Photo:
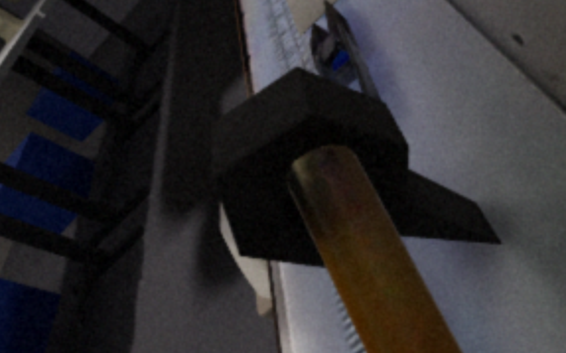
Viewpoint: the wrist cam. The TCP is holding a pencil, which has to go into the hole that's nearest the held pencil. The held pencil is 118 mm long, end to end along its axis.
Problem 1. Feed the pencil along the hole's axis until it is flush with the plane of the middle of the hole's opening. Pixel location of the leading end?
[315, 150]
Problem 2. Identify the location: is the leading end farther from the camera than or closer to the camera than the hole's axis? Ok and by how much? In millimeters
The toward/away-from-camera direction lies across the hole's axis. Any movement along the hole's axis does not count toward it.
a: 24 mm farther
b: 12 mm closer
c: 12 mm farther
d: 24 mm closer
b
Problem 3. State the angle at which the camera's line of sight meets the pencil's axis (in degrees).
55
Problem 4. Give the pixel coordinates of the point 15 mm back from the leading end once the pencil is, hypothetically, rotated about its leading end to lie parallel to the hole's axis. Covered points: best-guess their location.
[337, 228]
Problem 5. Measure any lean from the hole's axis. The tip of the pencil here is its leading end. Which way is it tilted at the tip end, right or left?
left
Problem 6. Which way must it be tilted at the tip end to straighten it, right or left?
right
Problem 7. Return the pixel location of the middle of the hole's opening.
[323, 203]
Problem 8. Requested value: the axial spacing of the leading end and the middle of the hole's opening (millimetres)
4
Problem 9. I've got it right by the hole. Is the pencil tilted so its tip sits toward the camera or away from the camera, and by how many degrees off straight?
Tip toward the camera, 17°
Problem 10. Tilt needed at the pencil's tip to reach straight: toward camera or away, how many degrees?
Away, 17°
